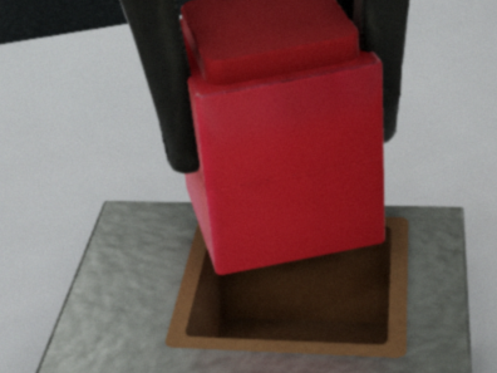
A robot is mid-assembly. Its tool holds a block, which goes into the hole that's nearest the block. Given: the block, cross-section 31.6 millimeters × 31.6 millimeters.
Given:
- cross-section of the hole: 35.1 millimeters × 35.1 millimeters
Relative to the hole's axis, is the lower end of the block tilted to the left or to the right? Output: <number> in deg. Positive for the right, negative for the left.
1

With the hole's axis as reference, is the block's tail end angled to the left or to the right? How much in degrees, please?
1 degree left

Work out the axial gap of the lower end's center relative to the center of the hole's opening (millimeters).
6.0

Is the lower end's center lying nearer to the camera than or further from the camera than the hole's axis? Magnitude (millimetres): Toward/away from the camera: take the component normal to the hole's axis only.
13.1 mm further

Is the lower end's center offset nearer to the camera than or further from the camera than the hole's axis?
further

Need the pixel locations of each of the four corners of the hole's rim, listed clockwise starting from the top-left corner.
(213, 222), (391, 226), (387, 345), (184, 336)

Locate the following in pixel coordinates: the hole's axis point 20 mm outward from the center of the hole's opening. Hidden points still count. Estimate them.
(288, 187)

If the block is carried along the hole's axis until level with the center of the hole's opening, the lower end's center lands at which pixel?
(282, 237)

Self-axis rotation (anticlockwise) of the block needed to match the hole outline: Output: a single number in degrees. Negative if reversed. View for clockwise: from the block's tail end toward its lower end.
-20

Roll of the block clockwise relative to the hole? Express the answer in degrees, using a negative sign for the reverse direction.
-20

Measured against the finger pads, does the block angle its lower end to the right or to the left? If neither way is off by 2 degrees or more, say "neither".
neither

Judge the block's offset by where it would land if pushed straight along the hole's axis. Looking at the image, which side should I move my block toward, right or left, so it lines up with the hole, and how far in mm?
Right, 1.7 mm

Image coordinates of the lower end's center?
(280, 212)

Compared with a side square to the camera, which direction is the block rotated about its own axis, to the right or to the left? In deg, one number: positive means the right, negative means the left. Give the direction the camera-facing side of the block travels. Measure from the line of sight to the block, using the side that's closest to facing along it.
12

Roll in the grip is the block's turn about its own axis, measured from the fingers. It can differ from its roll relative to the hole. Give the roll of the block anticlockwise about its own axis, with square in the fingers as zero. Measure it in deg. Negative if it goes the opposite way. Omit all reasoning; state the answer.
5

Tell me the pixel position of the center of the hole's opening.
(293, 278)
